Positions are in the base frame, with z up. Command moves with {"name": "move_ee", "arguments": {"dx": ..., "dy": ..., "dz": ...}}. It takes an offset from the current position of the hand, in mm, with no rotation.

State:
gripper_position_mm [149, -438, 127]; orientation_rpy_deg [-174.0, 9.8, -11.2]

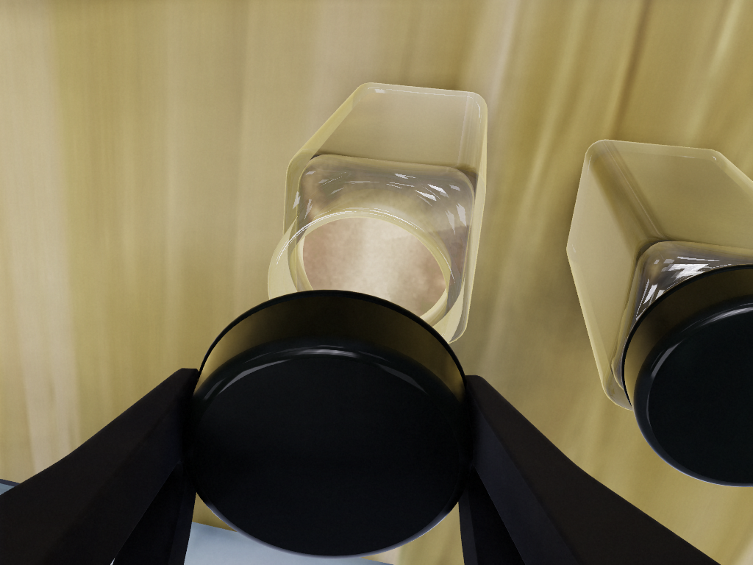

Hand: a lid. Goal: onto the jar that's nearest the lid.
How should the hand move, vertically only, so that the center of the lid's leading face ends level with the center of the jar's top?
{"name": "move_ee", "arguments": {"dx": 0, "dy": 0, "dz": -25}}
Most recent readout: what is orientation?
[-174.0, 9.8, -11.2]
